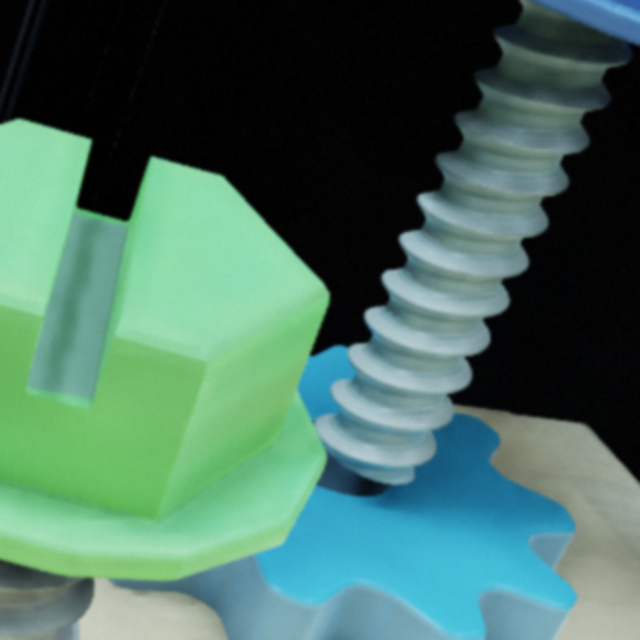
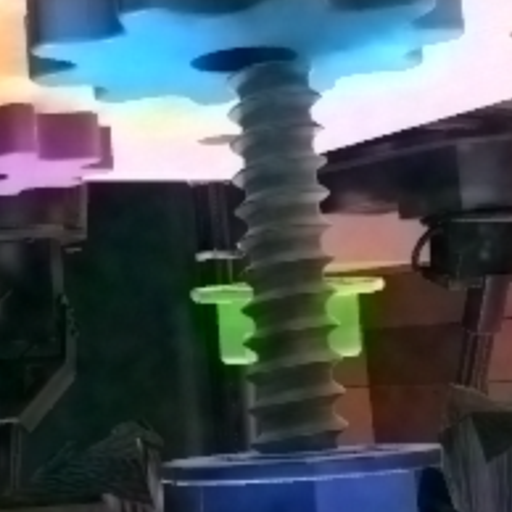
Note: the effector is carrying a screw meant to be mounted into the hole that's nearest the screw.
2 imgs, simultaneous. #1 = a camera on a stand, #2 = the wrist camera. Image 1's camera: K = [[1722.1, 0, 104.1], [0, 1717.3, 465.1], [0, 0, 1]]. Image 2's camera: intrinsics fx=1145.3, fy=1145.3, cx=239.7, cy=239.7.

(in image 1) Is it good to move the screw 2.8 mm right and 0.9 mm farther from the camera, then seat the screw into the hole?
Not yet. That move goes the wrong way. Tilt the screw's rear end 4° closer to the camera, pivoting on its leading end. Shift the screw 2.8 mm left and 0.9 mm farther from the camera. Then guide it straight in.
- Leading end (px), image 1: (359, 457)
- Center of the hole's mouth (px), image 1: (328, 455)
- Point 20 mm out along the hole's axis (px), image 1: (410, 278)
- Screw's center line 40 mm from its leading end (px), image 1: (543, 71)
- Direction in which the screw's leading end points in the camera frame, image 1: [-0.33, 0.84, 0.43]
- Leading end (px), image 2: (268, 70)
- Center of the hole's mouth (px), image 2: (243, 60)
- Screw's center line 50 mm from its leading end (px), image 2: (298, 481)
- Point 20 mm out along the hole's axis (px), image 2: (258, 220)
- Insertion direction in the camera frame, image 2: [-0.09, -0.99, 0.08]
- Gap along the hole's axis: 1.6 mm
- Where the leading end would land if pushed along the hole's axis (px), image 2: (267, 58)
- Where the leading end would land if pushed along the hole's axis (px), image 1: (353, 470)

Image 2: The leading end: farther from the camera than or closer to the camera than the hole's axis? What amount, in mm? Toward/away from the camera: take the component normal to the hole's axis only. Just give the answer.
0.0 mm
